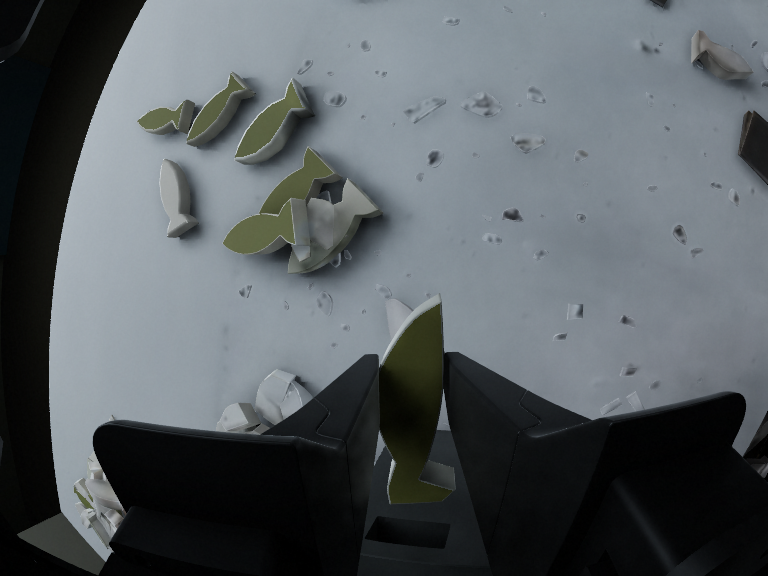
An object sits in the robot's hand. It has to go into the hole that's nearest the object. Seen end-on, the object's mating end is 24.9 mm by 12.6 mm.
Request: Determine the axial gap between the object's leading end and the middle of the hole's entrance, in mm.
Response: 14.1
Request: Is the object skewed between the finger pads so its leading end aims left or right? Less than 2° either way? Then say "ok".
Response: ok
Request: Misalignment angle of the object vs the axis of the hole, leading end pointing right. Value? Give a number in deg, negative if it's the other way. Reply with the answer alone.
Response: 1
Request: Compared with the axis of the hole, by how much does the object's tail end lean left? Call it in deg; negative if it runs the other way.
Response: 1
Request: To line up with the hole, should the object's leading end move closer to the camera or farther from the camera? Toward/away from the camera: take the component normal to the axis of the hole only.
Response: Closer
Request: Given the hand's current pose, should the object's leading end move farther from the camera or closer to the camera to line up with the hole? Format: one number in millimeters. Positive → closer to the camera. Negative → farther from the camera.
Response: 3.0
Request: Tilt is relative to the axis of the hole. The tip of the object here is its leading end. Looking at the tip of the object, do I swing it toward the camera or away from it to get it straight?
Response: Toward
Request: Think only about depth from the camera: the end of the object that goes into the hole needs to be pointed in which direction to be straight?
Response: Toward the camera
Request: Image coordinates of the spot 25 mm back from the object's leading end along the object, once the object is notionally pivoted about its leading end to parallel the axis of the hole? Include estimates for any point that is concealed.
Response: (419, 423)
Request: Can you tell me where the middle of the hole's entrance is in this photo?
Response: (408, 532)
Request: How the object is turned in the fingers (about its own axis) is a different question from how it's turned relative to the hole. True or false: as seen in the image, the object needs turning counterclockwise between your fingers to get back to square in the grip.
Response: True
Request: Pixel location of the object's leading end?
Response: (416, 493)
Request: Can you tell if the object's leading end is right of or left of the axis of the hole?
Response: Right
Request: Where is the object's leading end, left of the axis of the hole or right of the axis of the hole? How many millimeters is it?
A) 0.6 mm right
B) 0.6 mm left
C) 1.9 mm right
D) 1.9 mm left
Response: C
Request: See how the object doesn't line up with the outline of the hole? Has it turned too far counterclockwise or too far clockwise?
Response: counterclockwise
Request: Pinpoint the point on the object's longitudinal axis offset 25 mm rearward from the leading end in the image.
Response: (418, 424)
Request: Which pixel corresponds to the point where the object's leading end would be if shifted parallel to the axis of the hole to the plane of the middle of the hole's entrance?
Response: (414, 526)
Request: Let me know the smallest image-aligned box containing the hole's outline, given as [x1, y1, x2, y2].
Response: [364, 515, 450, 549]
